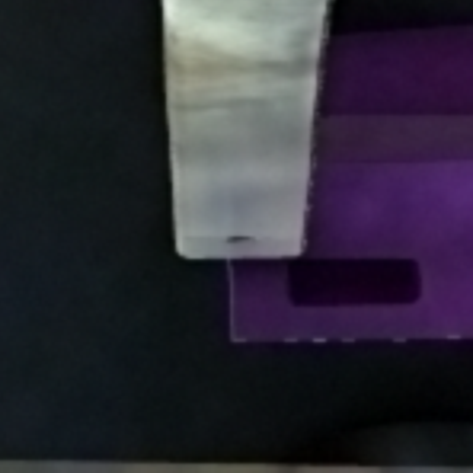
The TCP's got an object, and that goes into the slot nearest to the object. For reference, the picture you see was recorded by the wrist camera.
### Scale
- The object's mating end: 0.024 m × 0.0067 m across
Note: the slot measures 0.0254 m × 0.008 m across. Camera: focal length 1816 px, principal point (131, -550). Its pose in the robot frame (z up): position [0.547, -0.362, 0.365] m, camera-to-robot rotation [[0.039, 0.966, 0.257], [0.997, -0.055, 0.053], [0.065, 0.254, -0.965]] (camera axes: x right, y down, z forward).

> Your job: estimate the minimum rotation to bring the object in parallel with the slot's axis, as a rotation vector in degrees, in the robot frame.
[1, 23, 3]
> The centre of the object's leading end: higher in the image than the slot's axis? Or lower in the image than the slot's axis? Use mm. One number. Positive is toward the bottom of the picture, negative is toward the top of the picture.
-7.9
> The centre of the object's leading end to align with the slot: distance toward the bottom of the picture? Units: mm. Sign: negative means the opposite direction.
7.9
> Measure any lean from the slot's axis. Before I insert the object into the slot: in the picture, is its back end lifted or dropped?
Lifted
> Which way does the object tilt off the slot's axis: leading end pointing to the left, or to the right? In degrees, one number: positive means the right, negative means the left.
-1
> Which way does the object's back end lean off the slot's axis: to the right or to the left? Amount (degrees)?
right, 1°
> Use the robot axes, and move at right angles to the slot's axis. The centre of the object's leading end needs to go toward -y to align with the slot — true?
no
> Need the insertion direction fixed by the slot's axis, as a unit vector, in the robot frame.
[0.43, 0.09, -0.90]
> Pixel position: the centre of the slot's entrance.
(353, 282)
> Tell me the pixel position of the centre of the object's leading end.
(239, 240)
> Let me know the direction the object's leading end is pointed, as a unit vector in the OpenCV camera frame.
[0.03, 0.56, 0.83]
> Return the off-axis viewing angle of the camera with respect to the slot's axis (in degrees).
15°
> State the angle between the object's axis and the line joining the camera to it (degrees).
10°
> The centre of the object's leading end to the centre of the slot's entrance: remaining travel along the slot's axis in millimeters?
Hard to tell when looking along the axis: probably 0 to 11 mm. A look from the side would help.
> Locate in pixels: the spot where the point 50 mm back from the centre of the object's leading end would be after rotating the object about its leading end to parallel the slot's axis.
(243, 319)
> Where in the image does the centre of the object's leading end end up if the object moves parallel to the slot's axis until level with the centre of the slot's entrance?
(239, 236)
